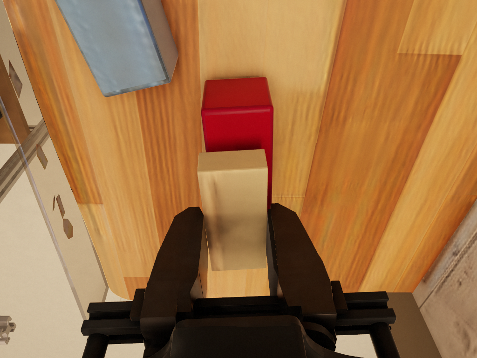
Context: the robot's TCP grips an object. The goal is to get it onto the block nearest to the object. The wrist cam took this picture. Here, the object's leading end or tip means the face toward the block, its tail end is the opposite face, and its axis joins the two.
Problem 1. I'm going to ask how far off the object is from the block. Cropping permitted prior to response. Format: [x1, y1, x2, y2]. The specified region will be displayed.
[110, 50, 390, 330]
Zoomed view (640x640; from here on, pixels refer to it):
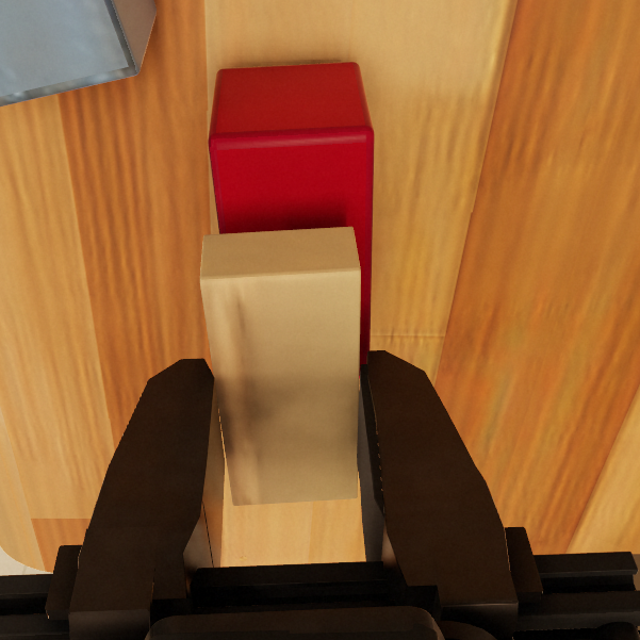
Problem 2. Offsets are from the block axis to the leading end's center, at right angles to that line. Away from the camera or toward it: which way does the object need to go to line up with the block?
toward
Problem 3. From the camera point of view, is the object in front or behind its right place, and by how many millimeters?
Behind, 11 mm
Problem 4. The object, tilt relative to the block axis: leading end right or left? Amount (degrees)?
Left, 1°
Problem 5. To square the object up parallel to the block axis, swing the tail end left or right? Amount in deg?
Left, 1°
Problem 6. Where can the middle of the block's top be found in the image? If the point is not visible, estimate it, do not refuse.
x=298, y=275
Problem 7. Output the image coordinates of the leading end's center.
x=286, y=356
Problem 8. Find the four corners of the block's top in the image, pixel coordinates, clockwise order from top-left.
x=205, y=139, x=376, y=130, x=371, y=382, x=236, y=388
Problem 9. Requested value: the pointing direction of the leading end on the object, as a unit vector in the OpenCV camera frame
[-0.04, -0.63, 0.77]
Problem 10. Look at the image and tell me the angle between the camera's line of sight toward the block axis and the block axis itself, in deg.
38°
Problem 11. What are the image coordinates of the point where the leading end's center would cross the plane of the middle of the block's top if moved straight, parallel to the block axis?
x=285, y=320
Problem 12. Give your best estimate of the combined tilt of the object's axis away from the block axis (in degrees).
1°
